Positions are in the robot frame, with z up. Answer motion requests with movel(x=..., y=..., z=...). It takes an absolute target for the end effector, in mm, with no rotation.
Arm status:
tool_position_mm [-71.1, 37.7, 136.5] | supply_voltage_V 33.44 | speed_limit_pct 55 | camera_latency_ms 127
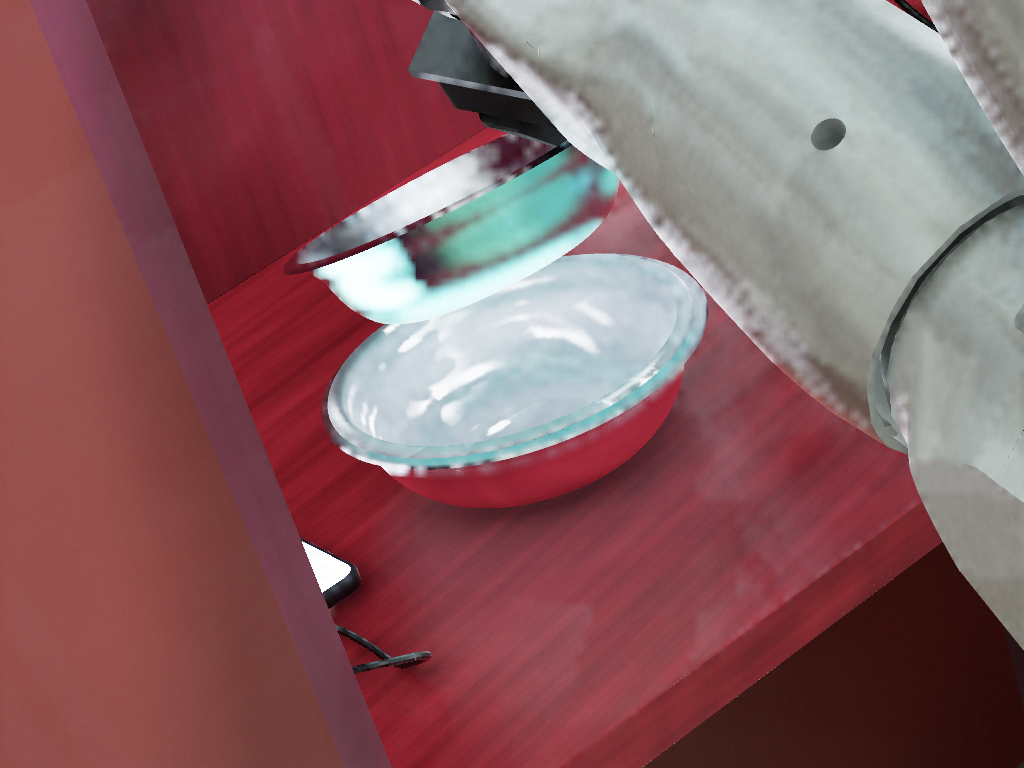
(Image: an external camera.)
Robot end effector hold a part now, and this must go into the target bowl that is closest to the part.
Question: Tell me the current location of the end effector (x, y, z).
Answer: [-71.1, 37.7, 136.5]
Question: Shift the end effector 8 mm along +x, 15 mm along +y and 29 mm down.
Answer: movel(x=-63.1, y=52.7, z=107.5)
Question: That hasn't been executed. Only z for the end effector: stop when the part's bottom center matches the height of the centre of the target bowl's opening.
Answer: movel(x=-71.1, y=37.7, z=98.5)
